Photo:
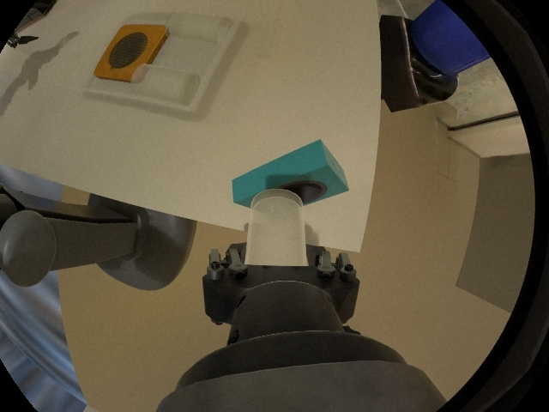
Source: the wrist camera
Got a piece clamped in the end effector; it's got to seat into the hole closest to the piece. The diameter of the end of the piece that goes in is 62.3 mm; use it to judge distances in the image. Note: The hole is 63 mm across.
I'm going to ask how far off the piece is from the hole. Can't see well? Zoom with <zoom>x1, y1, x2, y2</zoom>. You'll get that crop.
<zoom>160, 100, 340, 280</zoom>
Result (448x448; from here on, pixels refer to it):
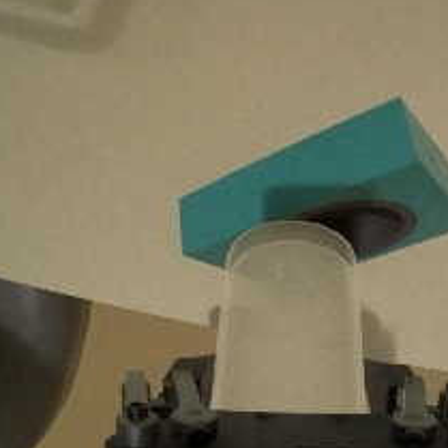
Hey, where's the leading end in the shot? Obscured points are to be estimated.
[291, 259]
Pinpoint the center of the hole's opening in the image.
[342, 235]
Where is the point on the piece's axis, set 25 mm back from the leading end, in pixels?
[290, 303]
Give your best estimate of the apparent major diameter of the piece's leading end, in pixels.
123
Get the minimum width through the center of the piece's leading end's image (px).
76
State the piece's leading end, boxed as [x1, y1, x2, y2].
[230, 218, 353, 294]
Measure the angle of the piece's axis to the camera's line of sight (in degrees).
52
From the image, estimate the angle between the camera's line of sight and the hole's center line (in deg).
68
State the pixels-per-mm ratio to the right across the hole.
2.0
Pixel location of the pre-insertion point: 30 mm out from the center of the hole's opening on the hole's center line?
[353, 292]
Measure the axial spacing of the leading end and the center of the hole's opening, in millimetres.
10.4
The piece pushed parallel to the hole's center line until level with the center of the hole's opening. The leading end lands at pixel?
[288, 240]
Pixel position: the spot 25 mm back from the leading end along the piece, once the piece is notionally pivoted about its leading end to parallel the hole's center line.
[299, 309]
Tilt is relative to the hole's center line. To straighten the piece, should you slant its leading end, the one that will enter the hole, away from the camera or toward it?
toward
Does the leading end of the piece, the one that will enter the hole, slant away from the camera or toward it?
away
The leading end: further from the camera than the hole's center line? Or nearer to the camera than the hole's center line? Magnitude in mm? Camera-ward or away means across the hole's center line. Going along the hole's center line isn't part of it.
Unclear from this view: probably between 16.0 mm nearer and 4.0 mm nearer. A closer look or another angle would help.
